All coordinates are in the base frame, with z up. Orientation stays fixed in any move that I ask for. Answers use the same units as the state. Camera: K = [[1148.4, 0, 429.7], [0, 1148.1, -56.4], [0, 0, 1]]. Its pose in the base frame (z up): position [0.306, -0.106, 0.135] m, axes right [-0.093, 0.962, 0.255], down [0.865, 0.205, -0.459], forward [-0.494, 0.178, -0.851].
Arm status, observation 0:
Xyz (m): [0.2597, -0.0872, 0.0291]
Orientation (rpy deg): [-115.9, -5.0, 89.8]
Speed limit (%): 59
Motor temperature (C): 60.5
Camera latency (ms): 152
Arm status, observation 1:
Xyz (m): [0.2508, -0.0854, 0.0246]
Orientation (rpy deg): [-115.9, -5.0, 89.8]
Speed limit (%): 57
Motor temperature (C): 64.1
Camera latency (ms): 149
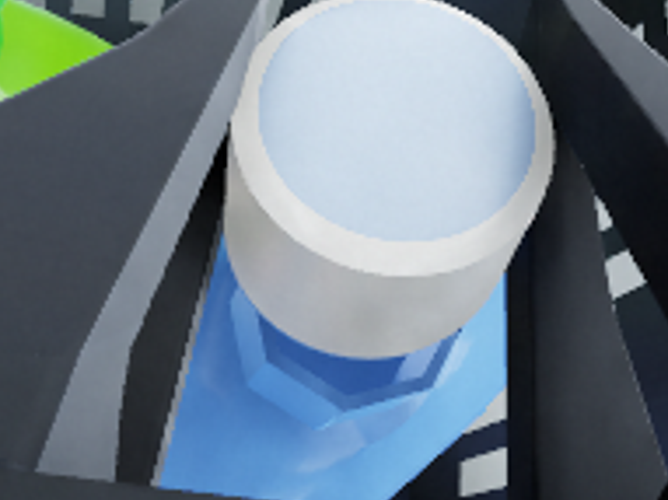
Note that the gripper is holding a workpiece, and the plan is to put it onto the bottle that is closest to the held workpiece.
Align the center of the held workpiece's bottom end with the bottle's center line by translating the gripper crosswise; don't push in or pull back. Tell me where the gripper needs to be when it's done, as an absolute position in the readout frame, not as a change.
[0.2567, -0.0841, 0.0246]
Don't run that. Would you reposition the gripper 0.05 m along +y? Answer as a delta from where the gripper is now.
[0.0000, 0.0500, 0.0000]
